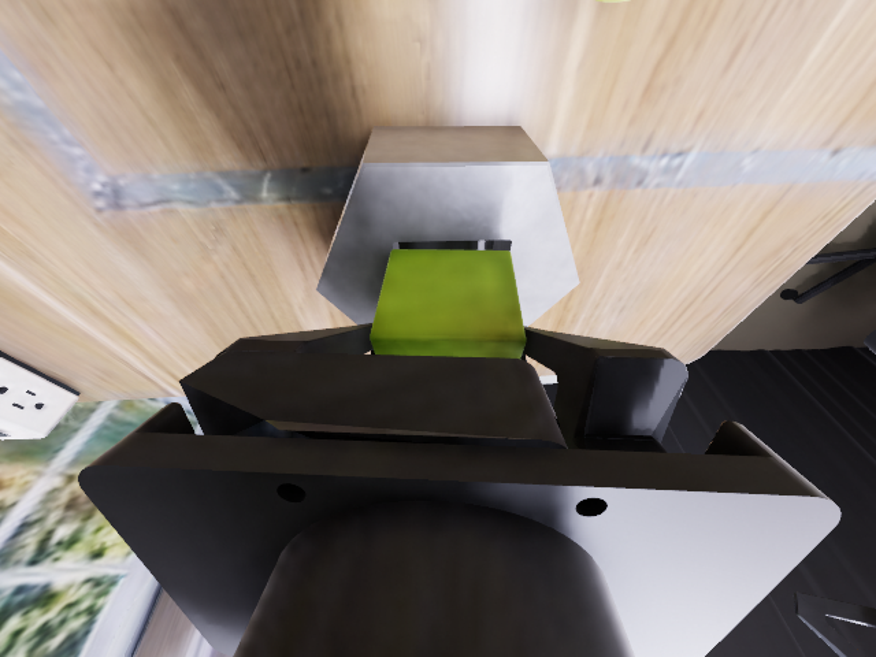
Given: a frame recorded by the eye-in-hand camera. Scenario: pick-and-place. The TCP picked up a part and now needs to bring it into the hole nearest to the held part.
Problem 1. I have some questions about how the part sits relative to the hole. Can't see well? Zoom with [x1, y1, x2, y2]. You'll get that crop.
[360, 160, 610, 410]
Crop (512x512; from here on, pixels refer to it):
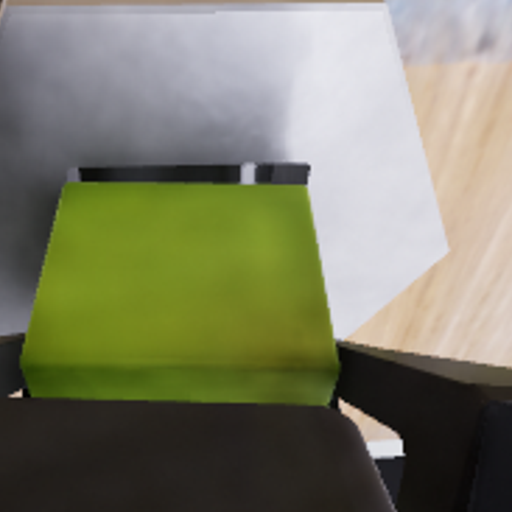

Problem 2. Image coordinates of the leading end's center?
[183, 270]

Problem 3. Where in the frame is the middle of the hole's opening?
[184, 259]

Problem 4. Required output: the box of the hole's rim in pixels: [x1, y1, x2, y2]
[65, 162, 312, 335]

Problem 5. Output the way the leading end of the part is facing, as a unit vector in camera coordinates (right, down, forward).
[0.05, -0.77, 0.63]

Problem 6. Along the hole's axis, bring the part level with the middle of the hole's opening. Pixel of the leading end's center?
[182, 260]

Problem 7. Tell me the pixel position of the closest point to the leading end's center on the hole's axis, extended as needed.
[185, 268]

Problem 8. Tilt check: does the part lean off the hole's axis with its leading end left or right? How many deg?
Right, 6°

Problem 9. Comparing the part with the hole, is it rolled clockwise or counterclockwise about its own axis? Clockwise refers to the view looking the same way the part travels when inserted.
Counterclockwise

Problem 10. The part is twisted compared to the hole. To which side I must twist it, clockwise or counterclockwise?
Clockwise

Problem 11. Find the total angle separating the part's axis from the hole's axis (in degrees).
6°
